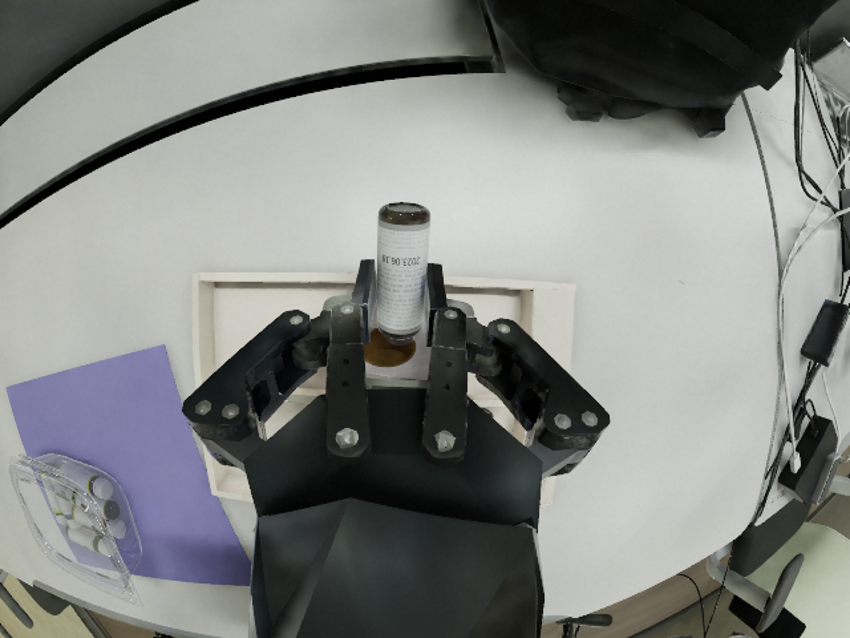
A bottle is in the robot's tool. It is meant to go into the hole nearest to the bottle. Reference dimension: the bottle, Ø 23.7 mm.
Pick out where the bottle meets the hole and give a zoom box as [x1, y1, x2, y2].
[260, 120, 500, 360]
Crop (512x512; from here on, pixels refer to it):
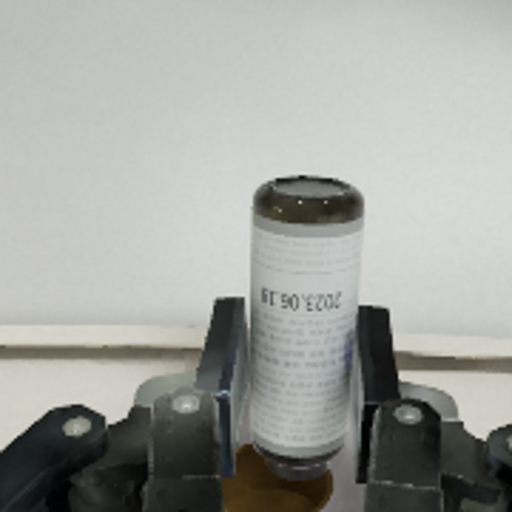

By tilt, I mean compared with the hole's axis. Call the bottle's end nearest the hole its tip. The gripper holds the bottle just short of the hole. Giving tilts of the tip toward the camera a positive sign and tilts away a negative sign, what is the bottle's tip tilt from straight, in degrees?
+6°

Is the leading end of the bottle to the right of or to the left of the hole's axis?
right

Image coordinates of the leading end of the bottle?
(297, 461)

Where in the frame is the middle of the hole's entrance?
(269, 481)

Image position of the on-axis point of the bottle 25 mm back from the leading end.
(301, 372)

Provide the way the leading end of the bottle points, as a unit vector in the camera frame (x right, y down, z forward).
[-0.07, 0.84, 0.53]

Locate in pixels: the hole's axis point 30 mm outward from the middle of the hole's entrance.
(270, 384)

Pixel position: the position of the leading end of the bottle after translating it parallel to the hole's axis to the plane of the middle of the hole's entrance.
(297, 482)

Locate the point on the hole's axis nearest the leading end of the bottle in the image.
(269, 460)

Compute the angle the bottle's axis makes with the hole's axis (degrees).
6°
